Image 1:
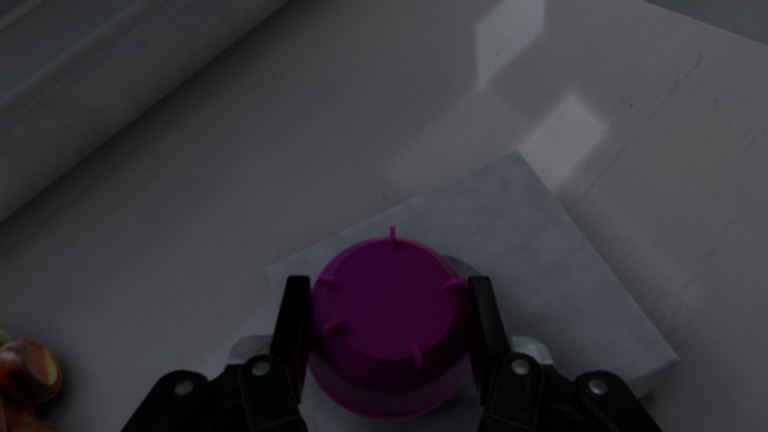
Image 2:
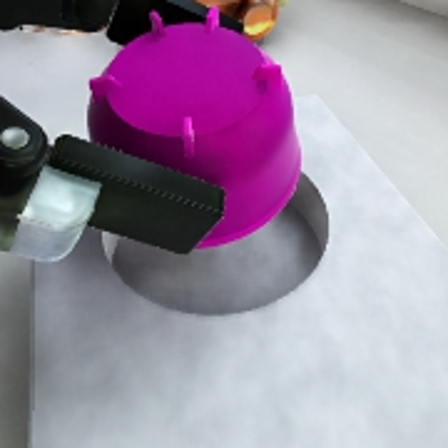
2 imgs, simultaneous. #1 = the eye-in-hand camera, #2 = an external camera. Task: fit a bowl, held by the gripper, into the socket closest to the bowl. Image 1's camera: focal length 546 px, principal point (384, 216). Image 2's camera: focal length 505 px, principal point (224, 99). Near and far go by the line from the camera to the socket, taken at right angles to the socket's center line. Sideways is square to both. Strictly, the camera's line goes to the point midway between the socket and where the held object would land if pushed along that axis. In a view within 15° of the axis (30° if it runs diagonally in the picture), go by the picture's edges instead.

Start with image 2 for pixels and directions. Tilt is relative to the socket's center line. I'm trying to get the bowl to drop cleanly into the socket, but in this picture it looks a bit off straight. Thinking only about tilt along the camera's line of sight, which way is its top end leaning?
Toward the camera
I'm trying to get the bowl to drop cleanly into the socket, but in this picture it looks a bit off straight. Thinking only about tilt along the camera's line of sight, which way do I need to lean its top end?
Away from the camera
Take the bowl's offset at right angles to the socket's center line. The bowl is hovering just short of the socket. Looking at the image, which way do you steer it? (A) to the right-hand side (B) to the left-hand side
A
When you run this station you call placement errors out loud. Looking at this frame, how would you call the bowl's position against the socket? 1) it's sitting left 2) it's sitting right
1
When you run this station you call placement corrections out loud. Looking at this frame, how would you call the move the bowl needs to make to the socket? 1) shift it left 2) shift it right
2
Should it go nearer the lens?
Yes
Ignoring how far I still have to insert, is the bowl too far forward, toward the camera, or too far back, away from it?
It's too far back.
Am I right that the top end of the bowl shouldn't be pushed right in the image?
No
